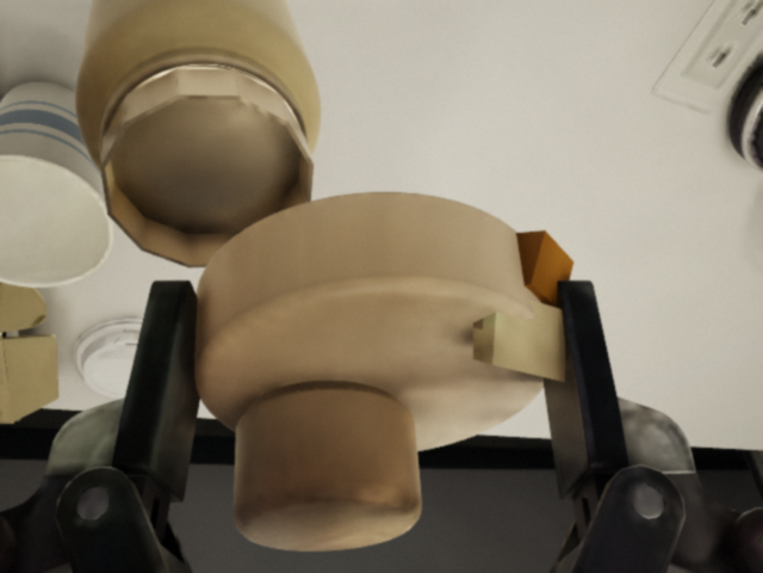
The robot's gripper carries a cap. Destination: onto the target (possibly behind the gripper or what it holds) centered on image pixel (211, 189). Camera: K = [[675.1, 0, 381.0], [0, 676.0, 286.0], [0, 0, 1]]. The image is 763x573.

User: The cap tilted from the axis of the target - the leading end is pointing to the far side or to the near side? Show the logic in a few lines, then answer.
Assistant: If it were straight, the cap would be seen about 46° from end-on
It's seen about 56° from end-on
Its back end leans 56 - 46 = 10° to the far side, so its leading end points to the near side
=> Near side

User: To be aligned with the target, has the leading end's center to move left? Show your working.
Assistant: Leading end at (371, 305), target at (211, 189)
Gap along the axis ≈ 82.9 mm
Pushed straight on, it lands at (310, 124)
Its miss has a component of 110.3 px right
Scale that way ≈ 3.18 px/mm
Offset = 110.3 / 3.18 = 34.7 mm
=> Yes

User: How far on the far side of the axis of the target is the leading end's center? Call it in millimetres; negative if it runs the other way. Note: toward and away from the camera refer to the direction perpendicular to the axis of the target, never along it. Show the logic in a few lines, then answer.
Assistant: Leading end at (371, 305), target at (211, 189)
Gap along the axis ≈ 82.9 mm
Pushed straight on, it lands at (310, 124)
Its miss has a component of 46.9 px to the near side
Scale that way ≈ 2.75 px/mm
Offset = 46.9 / 2.75 = 17.1 mm
=> -17.1

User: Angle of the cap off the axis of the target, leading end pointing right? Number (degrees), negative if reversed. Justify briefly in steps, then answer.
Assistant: Leading end at (371, 305)
30 mm back along its center line: (380, 429)
If it were straight, that would be at (406, 411)
The difference has a component of 26.4 px left
At about 5.08 px/mm, that's 26.4 / 5.08 = 5.2 mm
Its back end leans asin(5.2 / 30) = 10° that way, so its leading end points right
=> 10

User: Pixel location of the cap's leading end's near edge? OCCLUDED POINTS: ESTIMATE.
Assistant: (359, 186)

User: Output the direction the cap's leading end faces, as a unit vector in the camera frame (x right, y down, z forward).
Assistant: [-0.07, -0.81, 0.59]

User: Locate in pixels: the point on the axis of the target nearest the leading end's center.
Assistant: (232, 387)
